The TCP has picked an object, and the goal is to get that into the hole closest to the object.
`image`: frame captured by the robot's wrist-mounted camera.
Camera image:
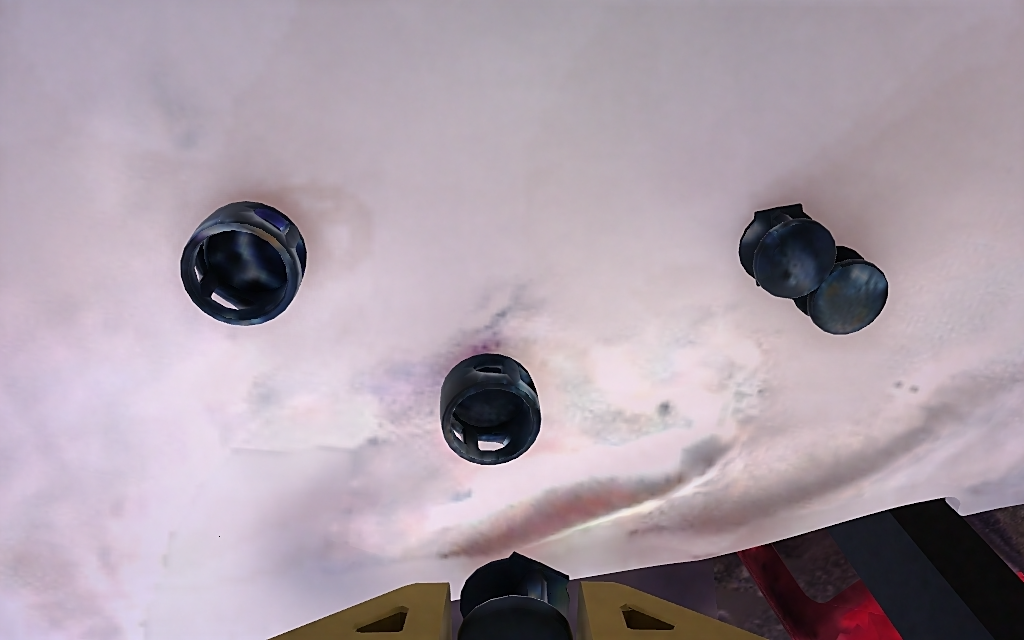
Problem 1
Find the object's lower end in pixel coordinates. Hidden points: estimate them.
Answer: (514, 599)

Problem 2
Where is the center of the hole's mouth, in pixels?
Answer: (492, 425)

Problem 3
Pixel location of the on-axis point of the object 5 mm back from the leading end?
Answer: (514, 631)

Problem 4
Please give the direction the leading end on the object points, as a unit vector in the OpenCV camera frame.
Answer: [0.00, -0.41, 0.91]

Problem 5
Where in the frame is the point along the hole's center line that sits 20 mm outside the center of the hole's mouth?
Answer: (503, 505)

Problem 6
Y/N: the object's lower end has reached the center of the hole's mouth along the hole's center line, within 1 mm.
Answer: no

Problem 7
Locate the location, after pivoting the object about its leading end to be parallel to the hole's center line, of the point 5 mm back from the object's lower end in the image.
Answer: (519, 632)

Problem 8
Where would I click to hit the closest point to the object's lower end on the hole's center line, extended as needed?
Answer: (514, 588)

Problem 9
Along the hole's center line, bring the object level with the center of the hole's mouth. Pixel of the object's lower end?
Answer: (492, 434)

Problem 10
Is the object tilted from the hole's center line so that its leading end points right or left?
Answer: right

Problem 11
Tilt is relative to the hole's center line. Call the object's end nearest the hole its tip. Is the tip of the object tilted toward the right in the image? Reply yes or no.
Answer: yes

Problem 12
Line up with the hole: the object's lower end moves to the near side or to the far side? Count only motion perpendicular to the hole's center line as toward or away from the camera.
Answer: near side
